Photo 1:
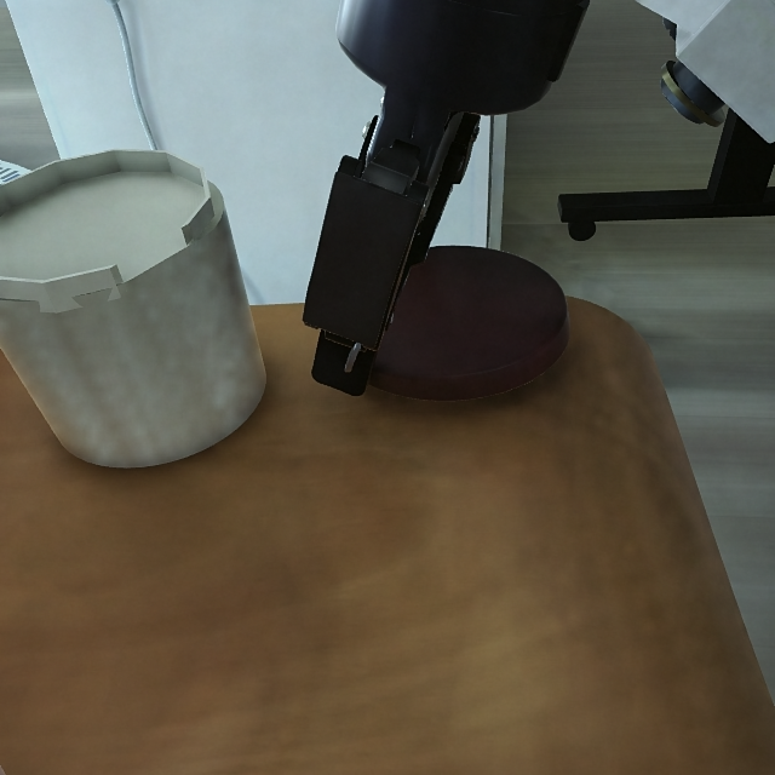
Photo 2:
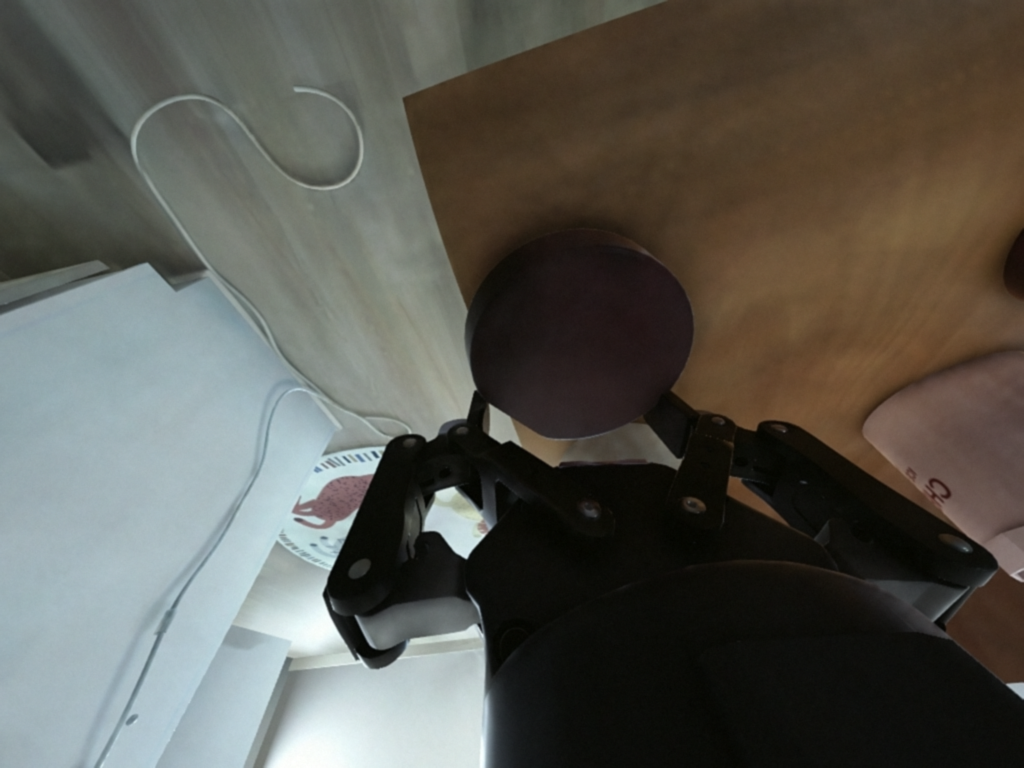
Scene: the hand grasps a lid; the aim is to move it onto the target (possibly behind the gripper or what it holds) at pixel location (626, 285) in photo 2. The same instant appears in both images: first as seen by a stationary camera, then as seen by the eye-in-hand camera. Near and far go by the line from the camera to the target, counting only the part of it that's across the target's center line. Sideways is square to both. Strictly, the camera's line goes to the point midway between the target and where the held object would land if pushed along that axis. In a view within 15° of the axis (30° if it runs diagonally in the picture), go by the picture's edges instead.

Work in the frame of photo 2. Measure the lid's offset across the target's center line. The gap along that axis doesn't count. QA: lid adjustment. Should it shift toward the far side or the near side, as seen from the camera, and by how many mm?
Near side, 6.1 mm

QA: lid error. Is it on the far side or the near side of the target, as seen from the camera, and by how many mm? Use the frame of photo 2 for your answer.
Far side, 6.1 mm

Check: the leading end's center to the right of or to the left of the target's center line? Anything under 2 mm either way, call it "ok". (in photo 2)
Left

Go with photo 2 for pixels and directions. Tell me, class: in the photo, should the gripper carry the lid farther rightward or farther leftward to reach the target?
It should carry it farther rightward.

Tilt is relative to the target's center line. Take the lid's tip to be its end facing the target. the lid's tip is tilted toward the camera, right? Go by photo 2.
yes

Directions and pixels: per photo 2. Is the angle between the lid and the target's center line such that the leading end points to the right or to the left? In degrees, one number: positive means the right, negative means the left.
1
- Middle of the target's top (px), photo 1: [496, 389]
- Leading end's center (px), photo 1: [449, 329]
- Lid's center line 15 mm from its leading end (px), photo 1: [448, 300]
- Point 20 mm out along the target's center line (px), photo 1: [498, 351]
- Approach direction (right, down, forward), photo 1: [0.06, 0.75, 0.66]
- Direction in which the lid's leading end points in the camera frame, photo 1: [0.09, 0.75, 0.65]
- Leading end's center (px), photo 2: [567, 345]
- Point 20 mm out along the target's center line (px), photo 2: [644, 305]
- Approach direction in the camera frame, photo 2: [-0.05, -0.64, 0.77]
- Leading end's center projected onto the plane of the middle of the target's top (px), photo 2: [563, 336]
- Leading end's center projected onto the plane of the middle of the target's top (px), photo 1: [449, 344]

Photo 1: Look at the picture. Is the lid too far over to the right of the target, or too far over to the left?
left

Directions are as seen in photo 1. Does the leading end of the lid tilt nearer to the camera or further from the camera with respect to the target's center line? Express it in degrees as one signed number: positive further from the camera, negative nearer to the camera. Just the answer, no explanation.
0
